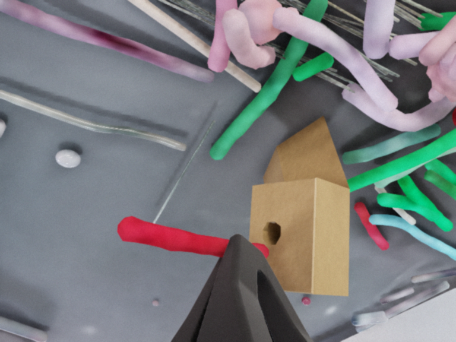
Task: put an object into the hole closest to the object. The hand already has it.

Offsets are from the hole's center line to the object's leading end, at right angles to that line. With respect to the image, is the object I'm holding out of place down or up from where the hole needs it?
down
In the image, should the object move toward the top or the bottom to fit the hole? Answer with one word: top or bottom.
top
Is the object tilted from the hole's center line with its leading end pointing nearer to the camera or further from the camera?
Further
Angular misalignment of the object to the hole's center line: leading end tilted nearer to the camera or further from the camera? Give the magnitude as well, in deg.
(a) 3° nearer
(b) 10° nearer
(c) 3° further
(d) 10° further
d
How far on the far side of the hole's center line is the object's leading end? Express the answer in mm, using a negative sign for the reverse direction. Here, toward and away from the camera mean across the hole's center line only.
0
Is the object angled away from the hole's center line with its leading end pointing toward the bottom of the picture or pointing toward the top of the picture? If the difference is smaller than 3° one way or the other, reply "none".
none
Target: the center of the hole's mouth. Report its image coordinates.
(271, 233)
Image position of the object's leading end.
(264, 252)
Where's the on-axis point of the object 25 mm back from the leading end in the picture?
(226, 245)
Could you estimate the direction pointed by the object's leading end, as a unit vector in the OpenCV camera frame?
[0.57, 0.23, 0.79]
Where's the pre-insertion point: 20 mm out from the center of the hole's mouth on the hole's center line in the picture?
(234, 225)
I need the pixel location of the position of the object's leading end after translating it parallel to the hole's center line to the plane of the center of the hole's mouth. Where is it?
(268, 252)
